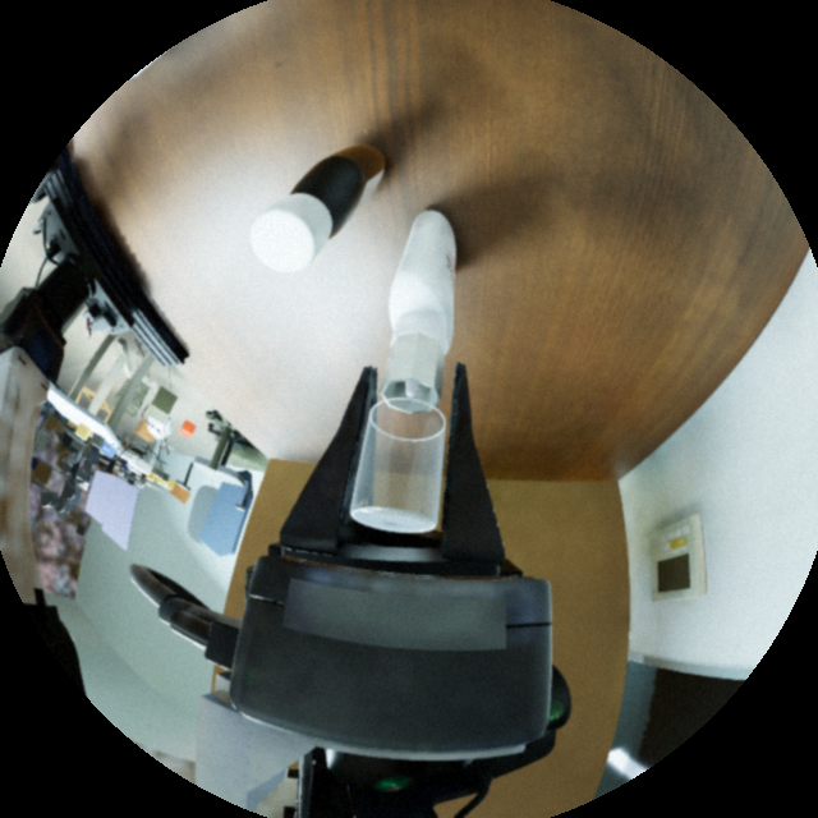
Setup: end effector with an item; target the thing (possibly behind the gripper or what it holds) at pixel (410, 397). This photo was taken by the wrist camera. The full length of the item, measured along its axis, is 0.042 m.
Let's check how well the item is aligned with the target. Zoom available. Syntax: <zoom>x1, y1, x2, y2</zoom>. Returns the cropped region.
<zoom>280, 320, 530, 570</zoom>
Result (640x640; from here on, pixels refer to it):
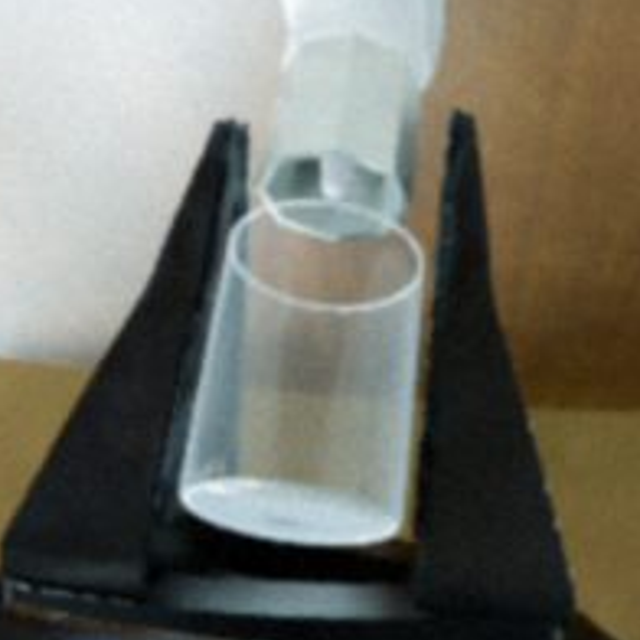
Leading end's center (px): [326, 258]
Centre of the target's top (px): [332, 198]
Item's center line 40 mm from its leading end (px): [290, 508]
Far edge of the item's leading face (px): [318, 306]
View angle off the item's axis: 57°
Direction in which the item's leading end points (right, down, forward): [0.12, -0.81, 0.57]
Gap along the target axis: 10.0 mm
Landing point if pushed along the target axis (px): [334, 206]
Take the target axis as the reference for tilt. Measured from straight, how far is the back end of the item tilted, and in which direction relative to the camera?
3°, toward the camera
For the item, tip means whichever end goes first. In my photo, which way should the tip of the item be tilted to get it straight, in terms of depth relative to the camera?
Toward the camera
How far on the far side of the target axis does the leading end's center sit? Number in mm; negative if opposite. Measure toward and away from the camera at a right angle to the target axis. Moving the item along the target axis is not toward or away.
2.3
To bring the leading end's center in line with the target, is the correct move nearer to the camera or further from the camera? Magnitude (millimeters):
Nearer, 2.3 mm
